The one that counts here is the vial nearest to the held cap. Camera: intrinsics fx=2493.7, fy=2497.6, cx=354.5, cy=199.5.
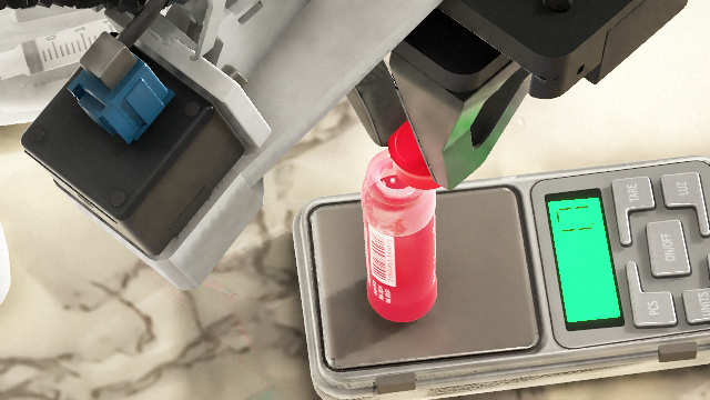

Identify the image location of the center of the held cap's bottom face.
(425, 162)
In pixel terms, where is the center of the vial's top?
(397, 172)
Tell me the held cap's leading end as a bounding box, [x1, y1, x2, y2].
[392, 135, 458, 190]
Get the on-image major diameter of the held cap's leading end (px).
66 px
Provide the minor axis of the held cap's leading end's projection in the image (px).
56 px
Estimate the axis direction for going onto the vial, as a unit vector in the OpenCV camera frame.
[0.04, 0.52, 0.85]
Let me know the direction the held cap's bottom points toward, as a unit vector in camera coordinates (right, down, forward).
[0.03, 0.52, 0.85]
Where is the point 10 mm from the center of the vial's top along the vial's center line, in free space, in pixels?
(396, 150)
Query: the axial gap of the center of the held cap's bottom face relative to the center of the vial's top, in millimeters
9.9 mm
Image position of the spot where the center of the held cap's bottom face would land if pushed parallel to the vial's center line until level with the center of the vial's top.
(426, 184)
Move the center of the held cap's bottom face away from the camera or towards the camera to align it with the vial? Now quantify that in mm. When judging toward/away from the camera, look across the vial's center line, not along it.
away, 3.7 mm
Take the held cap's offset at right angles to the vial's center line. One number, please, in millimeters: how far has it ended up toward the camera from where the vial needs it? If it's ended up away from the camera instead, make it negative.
+3.7 mm
